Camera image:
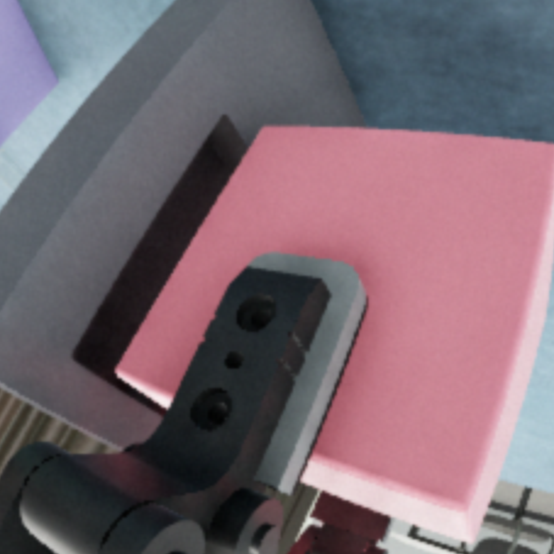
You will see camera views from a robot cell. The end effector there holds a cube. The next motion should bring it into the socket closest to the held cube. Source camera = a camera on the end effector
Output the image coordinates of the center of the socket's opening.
(228,302)

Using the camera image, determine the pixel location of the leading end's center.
(254,311)

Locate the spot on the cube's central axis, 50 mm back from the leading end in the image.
(434,360)

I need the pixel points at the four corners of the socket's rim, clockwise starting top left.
(224,111), (325,268), (234,458), (69,357)

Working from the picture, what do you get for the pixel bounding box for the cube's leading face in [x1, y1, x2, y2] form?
[111, 123, 338, 460]

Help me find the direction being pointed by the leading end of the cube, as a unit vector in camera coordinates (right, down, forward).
[-0.82, -0.18, 0.54]

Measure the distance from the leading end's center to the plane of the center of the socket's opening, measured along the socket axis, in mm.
5.4 mm

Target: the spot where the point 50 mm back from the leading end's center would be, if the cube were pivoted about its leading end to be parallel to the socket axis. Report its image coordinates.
(433,352)

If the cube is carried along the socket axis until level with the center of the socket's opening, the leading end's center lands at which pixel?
(239,307)

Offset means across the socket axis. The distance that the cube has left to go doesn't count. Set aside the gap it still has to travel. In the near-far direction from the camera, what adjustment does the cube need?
Move it nearer the camera.

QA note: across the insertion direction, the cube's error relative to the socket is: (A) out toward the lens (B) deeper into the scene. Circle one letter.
B

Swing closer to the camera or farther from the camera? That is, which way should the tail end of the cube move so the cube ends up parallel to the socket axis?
Closer

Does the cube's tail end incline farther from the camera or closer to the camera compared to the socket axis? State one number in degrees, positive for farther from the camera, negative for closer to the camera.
3

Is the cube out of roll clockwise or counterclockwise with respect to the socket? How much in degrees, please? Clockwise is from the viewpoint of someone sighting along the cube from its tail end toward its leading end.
0°

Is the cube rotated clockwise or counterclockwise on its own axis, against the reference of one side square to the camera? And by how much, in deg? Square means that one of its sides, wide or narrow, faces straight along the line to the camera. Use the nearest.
Clockwise, 21°

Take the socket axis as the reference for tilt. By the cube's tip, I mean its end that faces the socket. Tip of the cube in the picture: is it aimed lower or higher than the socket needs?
higher

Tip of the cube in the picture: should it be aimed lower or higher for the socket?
lower

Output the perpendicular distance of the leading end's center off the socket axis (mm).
4.9 mm
